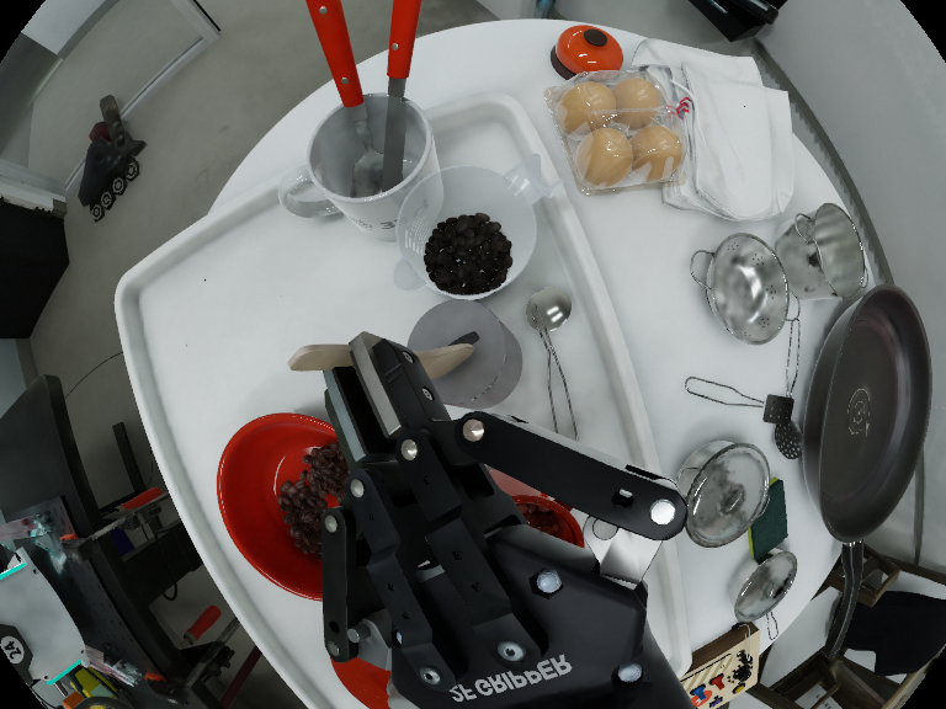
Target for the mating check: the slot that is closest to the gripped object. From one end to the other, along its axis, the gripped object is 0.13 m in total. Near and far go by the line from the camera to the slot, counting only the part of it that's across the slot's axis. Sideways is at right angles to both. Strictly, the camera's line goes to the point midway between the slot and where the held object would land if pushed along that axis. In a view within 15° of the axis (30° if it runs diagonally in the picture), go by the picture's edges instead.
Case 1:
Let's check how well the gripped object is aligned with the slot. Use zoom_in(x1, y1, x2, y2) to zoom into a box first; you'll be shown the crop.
zoom_in(390, 310, 530, 450)
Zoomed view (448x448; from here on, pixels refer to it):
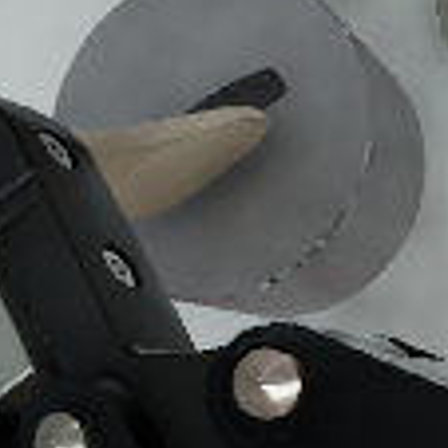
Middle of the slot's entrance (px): (201, 128)
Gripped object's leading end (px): (224, 163)
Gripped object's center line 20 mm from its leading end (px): (179, 162)
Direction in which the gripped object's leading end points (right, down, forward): [0.34, 0.03, 0.94]
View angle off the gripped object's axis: 21.6°
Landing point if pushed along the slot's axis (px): (225, 164)

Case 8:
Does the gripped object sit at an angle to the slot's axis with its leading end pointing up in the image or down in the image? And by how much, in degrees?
Up, 8.9°

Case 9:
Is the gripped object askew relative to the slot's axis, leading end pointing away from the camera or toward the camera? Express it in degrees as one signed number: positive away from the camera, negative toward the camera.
4.4

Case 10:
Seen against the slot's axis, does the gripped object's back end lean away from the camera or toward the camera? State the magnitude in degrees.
Toward, 4.4°

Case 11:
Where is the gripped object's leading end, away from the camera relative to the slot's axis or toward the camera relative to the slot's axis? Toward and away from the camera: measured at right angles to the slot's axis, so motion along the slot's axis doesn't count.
Toward

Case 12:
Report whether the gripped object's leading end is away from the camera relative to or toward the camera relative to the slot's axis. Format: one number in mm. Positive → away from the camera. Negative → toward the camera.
-7.7
